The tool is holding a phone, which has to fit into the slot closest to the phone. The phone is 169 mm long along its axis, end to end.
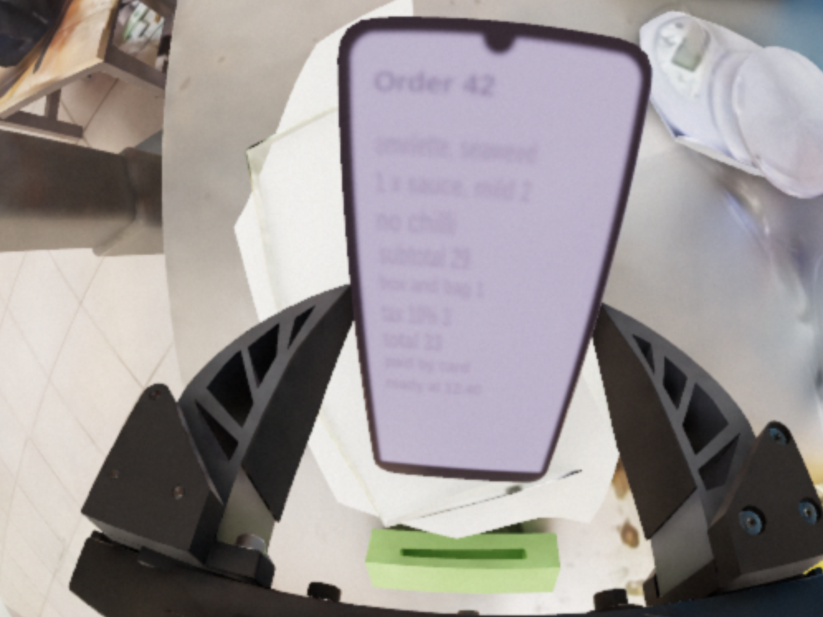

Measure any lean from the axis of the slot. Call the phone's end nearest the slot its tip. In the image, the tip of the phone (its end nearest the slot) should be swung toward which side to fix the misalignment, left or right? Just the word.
right
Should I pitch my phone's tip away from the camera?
No.
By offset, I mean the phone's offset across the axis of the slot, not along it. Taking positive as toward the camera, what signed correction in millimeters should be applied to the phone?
-14 mm
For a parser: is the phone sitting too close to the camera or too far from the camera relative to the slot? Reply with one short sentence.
It is too close to the camera.
